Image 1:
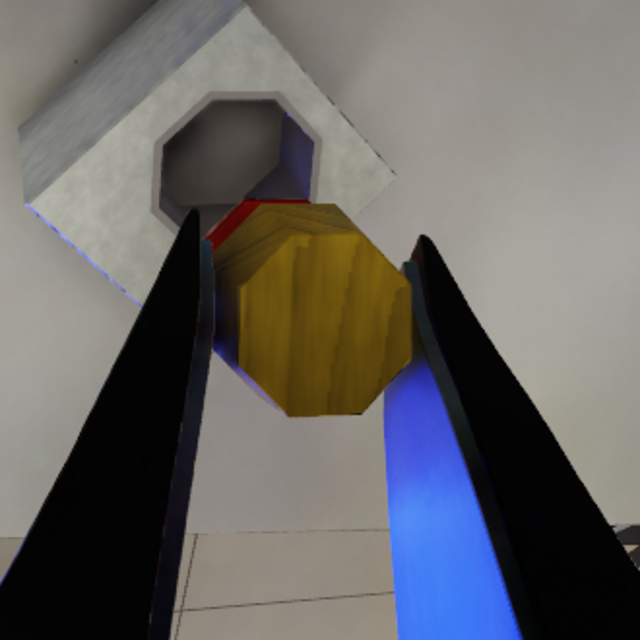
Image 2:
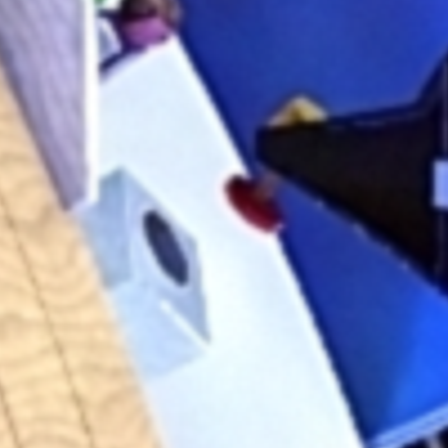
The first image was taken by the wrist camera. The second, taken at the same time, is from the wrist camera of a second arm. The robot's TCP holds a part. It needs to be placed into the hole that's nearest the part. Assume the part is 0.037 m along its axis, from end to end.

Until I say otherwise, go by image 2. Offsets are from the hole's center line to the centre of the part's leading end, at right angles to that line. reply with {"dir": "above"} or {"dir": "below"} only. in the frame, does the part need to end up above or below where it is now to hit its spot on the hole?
{"dir": "above"}
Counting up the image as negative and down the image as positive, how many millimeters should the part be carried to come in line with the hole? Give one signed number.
-1.9 mm
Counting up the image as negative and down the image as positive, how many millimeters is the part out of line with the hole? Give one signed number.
+1.9 mm
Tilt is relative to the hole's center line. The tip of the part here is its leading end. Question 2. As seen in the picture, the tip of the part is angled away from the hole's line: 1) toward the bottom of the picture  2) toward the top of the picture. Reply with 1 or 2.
1
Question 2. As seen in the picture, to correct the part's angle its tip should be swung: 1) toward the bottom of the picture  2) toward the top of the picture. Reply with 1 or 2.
2
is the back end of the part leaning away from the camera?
no
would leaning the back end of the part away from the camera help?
yes
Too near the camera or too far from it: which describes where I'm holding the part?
Too near the camera.
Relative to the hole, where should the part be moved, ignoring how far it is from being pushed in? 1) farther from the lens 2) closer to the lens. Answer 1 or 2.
1
